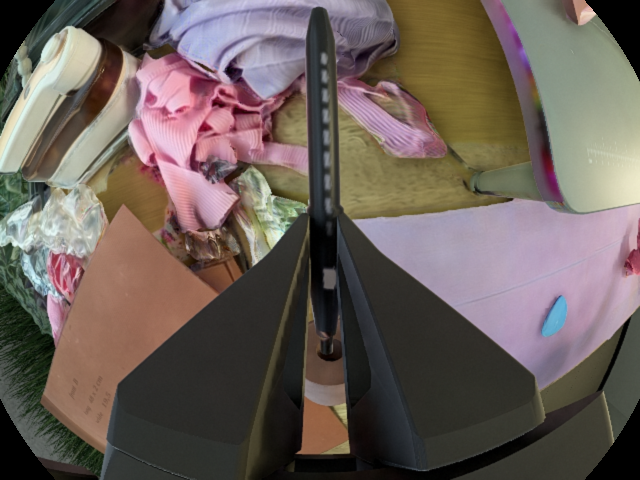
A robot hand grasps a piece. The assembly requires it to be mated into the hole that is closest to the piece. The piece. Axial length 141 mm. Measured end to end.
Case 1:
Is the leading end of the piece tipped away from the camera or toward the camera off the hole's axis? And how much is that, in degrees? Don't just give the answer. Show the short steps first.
Leading end at (326, 350)
50 mm back along its center line: (324, 246)
If it were straight, that would be at (323, 266)
The difference has a component of 25.3 px away from the camera
At about 1.83 px/mm, that's 25.3 / 1.83 = 13.8 mm
Its back end leans asin(13.8 / 50) = 16° that way, so its leading end points toward the camera
Answer: toward, 16°
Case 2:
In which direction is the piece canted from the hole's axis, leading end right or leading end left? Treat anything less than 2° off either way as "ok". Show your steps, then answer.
Leading end at (326, 350)
50 mm back along its center line: (324, 246)
If it were straight, that would be at (323, 266)
The difference has a component of 1.3 px right
At about 3.01 px/mm, that's 1.3 / 3.01 = 0.4 mm
Its back end leans asin(0.4 / 50) = 0° that way
Answer: ok
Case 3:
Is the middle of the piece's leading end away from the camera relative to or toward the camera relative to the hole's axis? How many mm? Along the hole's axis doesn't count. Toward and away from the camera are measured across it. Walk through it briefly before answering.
Leading end at (326, 350), hole at (330, 349)
Gap along the axis ≈ 2.5 mm
Pushed straight in, it lands at (326, 353)
Its miss has a component of 3.7 px toward the camera
Scale that way ≈ 1.81 px/mm
Offset = 3.7 / 1.81 = 2.0 mm
Answer: toward, 2.0 mm
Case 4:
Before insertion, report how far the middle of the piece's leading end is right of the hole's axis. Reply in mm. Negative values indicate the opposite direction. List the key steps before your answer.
Leading end at (326, 350), hole at (330, 349)
Gap along the axis ≈ 2.5 mm
Pushed straight in, it lands at (326, 353)
Its miss has a component of 3.9 px left
Scale that way ≈ 2.17 px/mm
Offset = 3.9 / 2.17 = 1.8 mm
Answer: -1.8
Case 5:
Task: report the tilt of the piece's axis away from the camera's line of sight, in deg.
47°
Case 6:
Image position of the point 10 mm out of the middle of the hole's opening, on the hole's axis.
(330, 338)
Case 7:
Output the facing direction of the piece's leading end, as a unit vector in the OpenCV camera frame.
[0.03, 0.95, 0.30]
